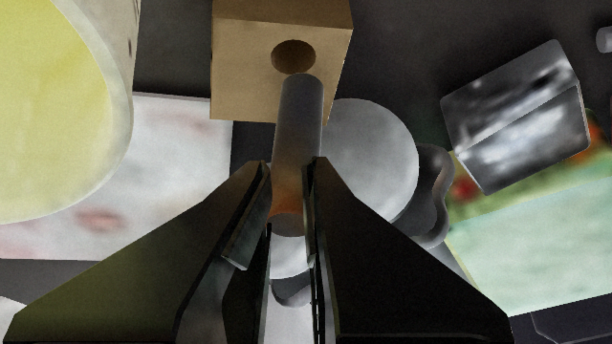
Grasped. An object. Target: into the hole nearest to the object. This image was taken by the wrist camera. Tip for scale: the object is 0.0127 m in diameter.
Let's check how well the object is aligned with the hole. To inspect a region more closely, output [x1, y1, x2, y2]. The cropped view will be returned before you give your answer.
[170, 0, 400, 230]
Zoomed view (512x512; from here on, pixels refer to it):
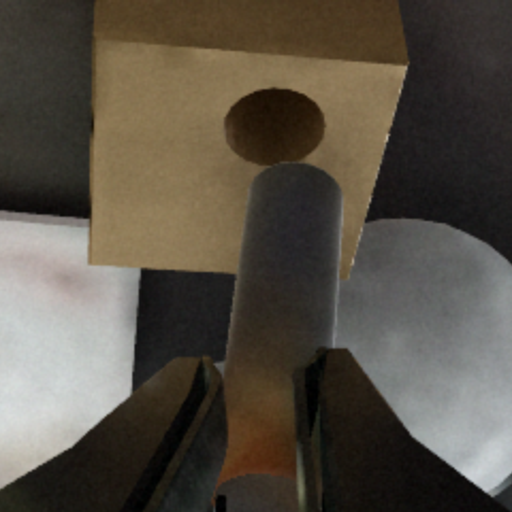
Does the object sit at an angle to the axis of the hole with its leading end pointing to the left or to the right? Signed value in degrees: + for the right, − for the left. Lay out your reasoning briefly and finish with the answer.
Leading end at (295, 195)
30 mm back along its center line: (278, 373)
If it were straight, that would be at (310, 374)
The difference has a component of 32.5 px to the left
At about 8.47 px/mm, that's 32.5 / 8.47 = 3.8 mm
Its back end leans asin(3.8 / 30) = 7° that way, so its leading end points to the right
=> 7
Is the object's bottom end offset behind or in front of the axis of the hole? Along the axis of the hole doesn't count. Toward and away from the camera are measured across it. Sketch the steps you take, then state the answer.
Leading end at (295, 195), hole at (274, 128)
Gap along the axis ≈ 9.6 mm
Pushed straight in, it lands at (291, 145)
Its miss has a component of 18.9 px away from the viewer
Scale that way ≈ 5.53 px/mm
Offset = 18.9 / 5.53 = 3.4 mm
=> Behind
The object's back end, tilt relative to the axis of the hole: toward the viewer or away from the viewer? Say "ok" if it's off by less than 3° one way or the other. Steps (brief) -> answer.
If it were straight, the object would be seen about 45° from end-on
It's seen about 44° from end-on
Its back end leans 45 - 44 = 1° toward the viewer, so its leading end points away from the viewer
=> ok
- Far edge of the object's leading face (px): (298, 229)
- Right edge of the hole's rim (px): (325, 124)
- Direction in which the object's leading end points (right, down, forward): [0.07, -0.80, 0.60]
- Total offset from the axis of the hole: 4.0 mm
